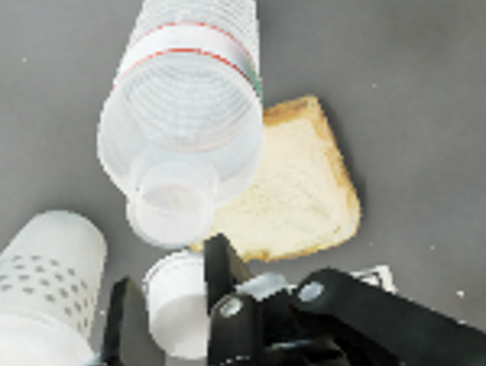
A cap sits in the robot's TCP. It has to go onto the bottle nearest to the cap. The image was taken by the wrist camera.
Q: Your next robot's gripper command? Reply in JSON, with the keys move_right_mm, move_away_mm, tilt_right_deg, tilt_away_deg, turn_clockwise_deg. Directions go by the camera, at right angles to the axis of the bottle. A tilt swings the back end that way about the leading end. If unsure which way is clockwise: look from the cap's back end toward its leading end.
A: {"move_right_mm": -7.7, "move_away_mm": -14.5, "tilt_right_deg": -8, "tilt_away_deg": -1, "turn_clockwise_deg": 0}

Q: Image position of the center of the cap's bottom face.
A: (190, 286)

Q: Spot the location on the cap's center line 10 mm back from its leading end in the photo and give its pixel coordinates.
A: (193, 310)

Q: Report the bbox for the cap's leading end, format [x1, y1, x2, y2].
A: [143, 249, 236, 320]

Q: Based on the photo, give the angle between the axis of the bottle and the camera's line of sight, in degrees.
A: 35

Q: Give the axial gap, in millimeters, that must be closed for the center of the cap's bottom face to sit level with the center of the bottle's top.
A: 14 mm

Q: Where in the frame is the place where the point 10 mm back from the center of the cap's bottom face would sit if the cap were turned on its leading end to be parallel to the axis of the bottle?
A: (188, 309)

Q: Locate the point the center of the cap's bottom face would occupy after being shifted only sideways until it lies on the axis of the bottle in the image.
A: (167, 244)

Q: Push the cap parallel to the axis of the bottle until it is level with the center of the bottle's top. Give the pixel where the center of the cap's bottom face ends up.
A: (192, 255)
